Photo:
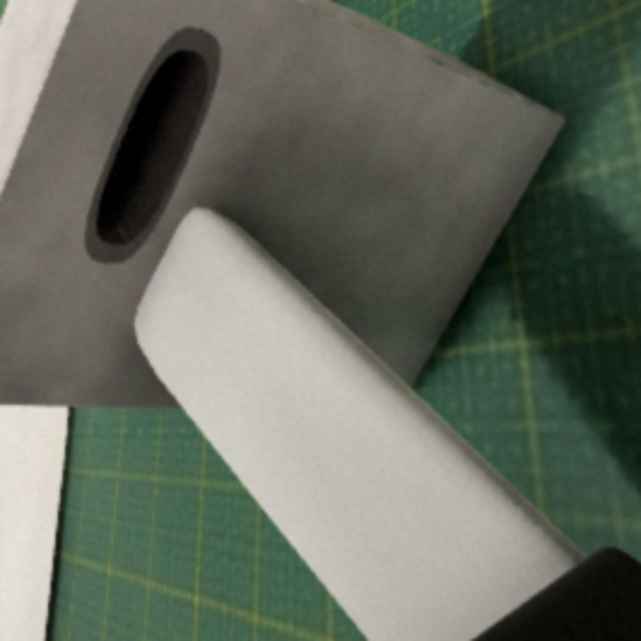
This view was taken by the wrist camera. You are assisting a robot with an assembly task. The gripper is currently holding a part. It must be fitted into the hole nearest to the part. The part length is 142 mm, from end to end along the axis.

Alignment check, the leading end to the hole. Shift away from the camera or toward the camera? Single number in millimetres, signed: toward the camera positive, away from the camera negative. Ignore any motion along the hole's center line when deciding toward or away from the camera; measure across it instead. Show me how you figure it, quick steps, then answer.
Leading end at [161, 263], hole at [151, 151]
Gap along the axis ≈ 0.8 mm
Pushed straight in, it lands at [159, 260]
Its miss has a component of 98.5 px away from the camera
Scale that way ≈ 6.49 px/mm
Offset = 98.5 / 6.49 = 15.2 mm
Final answer: +15.2
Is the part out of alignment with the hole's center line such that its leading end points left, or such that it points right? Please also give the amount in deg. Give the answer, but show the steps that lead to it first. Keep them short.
Leading end at [161, 263]
50 mm back along its center line: [454, 585]
If it were straight, that would be at [348, 621]
The difference has a component of 115.0 px right
At about 11.79 px/mm, that's 115.0 / 11.79 = 9.8 mm
Its back end leans asin(9.8 / 50) = 11° that way, so its leading end points left
Final answer: left, 11°
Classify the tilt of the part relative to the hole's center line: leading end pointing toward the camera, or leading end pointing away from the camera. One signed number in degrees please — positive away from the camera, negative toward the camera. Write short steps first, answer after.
If it were straight, the part would be seen about 39° from end-on
It's seen about 58° from end-on
Its back end leans 58 - 39 = 19° away from the camera, so its leading end points toward the camera
Final answer: -19
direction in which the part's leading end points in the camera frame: [-0.68, -0.55, 0.48]
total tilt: 22°
